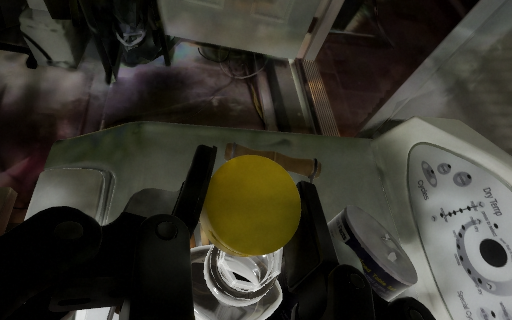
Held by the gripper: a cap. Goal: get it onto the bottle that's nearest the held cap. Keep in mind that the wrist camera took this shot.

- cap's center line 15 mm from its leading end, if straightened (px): (251, 194)
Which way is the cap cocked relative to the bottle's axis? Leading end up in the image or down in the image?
up
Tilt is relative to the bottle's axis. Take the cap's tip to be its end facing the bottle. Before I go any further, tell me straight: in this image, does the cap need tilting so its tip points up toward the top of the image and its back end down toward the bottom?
No
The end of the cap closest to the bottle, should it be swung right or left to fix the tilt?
It should be swung right.
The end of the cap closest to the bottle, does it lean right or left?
It leans left.
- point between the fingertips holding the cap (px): (250, 179)
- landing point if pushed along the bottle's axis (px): (232, 228)
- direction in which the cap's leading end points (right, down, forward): [-0.33, 0.32, 0.89]
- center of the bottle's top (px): (252, 253)
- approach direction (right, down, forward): [-0.23, 0.50, 0.83]
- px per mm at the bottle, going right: 2.2
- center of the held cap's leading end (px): (243, 209)
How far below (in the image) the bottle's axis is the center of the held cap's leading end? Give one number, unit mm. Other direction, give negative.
-10.3
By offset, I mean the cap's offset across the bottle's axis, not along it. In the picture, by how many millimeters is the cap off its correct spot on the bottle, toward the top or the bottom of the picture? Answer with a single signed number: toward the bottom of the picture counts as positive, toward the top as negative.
-10.3 mm
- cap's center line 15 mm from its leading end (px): (256, 202)
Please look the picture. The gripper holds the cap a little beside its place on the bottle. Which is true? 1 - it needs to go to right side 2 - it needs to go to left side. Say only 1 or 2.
1
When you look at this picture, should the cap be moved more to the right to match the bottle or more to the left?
right
